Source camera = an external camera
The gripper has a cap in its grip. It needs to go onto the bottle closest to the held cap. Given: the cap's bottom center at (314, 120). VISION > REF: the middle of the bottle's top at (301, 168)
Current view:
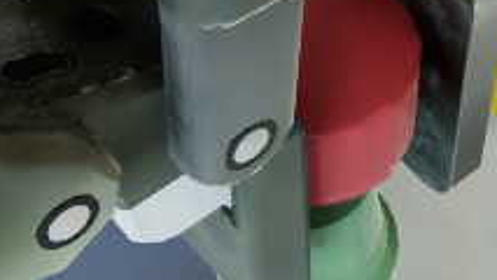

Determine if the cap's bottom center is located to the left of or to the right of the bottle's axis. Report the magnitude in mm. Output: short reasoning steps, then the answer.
Bottom at (314, 120), bottle at (301, 168)
Gap along the axis ≈ 11.5 mm
Pushed straight on, it lands at (315, 172)
Its miss has a component of 13.8 px to the right
Scale that way ≈ 8.04 px/mm
Offset = 13.8 / 8.04 = 1.7 mm
Answer: Right, 1.7 mm
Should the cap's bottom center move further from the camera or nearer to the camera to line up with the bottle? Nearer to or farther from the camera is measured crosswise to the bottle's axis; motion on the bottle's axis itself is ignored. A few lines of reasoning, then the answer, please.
Bottom at (314, 120), bottle at (301, 168)
Gap along the axis ≈ 11.5 mm
Pushed straight on, it lands at (315, 172)
Its miss has a component of 4.2 px nearer to the camera
Scale that way ≈ 6.8 px/mm
Offset = 4.2 / 6.8 = 0.6 mm
Answer: Further
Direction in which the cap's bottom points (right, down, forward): [0.12, 0.57, 0.82]
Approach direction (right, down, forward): [0.11, 0.56, 0.82]
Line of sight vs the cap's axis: 34°
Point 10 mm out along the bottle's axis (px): (299, 124)
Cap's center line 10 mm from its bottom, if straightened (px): (312, 70)
